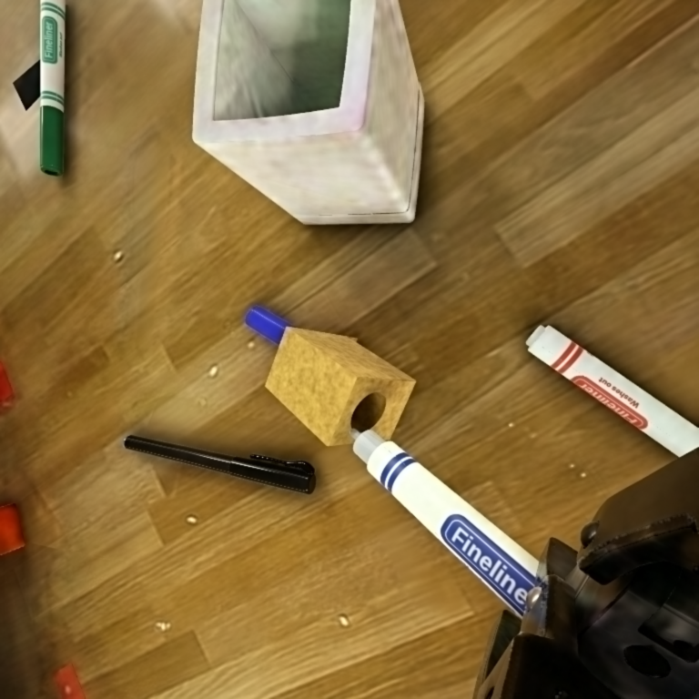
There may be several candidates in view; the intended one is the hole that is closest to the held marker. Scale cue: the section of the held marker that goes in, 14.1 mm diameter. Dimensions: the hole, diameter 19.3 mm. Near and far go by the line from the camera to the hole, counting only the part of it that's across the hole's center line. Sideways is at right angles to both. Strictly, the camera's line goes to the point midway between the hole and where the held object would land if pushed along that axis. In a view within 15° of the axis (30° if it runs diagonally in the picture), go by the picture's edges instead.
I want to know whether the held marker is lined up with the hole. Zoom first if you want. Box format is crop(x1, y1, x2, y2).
crop(250, 330, 480, 560)
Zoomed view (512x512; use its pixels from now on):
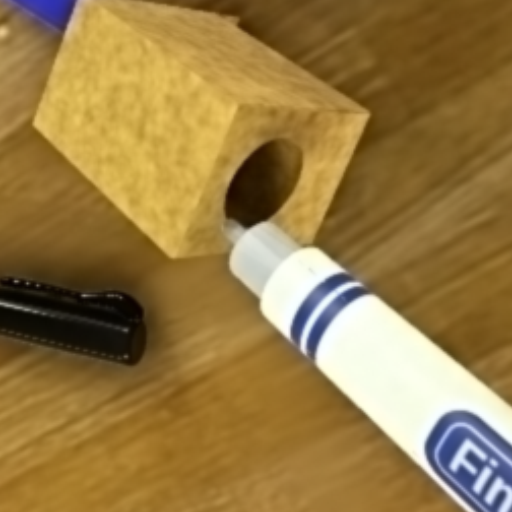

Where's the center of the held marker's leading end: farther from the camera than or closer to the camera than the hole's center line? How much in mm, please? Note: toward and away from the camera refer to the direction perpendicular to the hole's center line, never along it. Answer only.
Closer, 4.3 mm

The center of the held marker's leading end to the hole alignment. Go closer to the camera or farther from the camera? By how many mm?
Farther, 4.3 mm
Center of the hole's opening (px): (264,183)
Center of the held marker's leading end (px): (225,222)
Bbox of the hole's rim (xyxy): [224, 137, 303, 228]
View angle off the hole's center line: 57°
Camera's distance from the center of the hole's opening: 17.0 cm
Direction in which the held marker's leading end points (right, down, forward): [-0.62, -0.42, 0.66]
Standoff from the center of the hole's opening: 1.5 mm
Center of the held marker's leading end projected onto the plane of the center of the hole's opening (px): (219,218)
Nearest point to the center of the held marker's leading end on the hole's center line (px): (270,187)
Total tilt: 1°
